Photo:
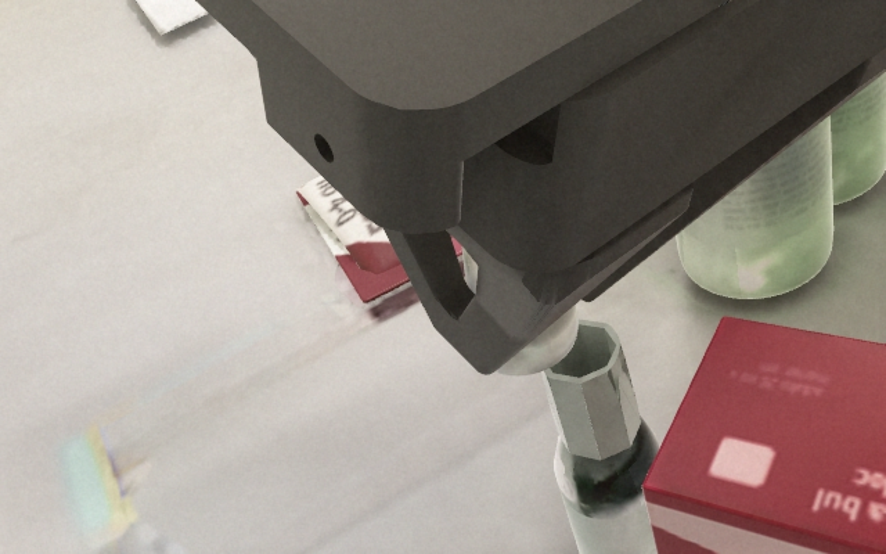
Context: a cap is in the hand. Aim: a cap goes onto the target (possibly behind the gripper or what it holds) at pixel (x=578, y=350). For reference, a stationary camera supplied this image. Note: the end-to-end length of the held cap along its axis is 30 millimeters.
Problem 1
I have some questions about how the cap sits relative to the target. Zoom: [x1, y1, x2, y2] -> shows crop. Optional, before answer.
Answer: [400, 230, 660, 490]
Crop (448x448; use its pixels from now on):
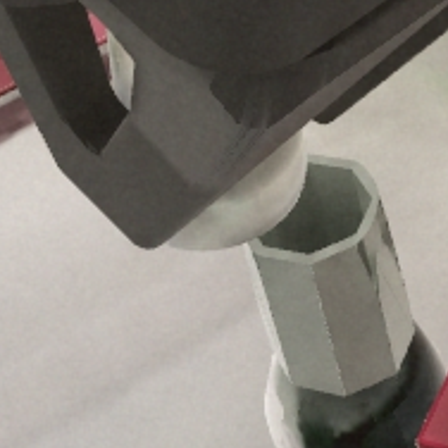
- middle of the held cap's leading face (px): [212, 178]
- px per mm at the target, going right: 8.9
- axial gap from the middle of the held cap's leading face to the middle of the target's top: 0.014 m
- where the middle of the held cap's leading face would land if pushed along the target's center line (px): [239, 266]
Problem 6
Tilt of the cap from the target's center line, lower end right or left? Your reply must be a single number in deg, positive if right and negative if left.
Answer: -7.3
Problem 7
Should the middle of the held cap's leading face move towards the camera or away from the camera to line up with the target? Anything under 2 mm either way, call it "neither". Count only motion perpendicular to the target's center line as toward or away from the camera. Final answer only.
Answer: away
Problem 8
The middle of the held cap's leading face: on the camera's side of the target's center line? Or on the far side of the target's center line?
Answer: camera's side
